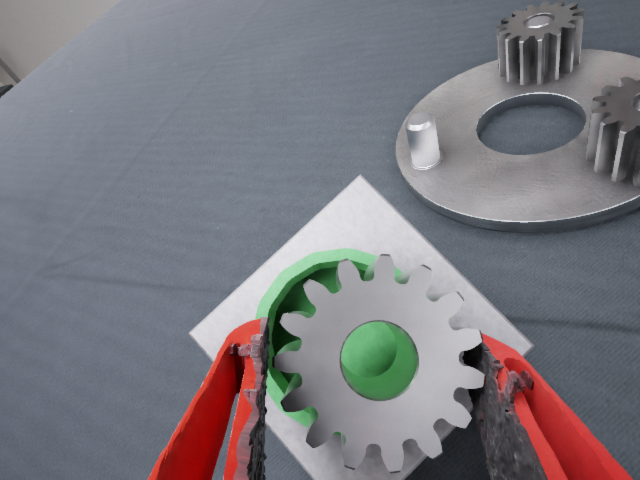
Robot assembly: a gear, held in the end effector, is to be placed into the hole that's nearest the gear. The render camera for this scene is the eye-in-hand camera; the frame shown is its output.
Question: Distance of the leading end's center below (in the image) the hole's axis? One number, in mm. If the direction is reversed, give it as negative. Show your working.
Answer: Leading end at x=367, y=347, hole at x=342, y=338
Gap along the axis ≈ 8.4 mm
Pushed straight in, it lands at x=365, y=344
Its miss has a component of 6.2 px toward the bottom of the picture
Scale that way ≈ 3.71 px/mm
Offset = 6.2 / 3.71 = 1.7 mm
Answer: 1.7

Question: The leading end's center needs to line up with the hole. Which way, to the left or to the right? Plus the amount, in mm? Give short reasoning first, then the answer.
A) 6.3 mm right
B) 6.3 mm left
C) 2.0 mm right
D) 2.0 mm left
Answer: Leading end at x=367, y=347, hole at x=342, y=338
Gap along the axis ≈ 8.4 mm
Pushed straight in, it lands at x=365, y=344
Its miss has a component of 22.8 px to the right
Scale that way ≈ 3.63 px/mm
Offset = 22.8 / 3.63 = 6.3 mm
Answer: B
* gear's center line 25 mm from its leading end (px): x=378, y=359
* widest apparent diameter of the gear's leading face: 169 px
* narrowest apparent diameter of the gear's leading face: 163 px
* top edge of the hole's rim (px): x=341, y=259
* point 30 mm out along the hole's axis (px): x=343, y=346
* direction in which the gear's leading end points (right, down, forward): [0.02, 0.15, 0.99]
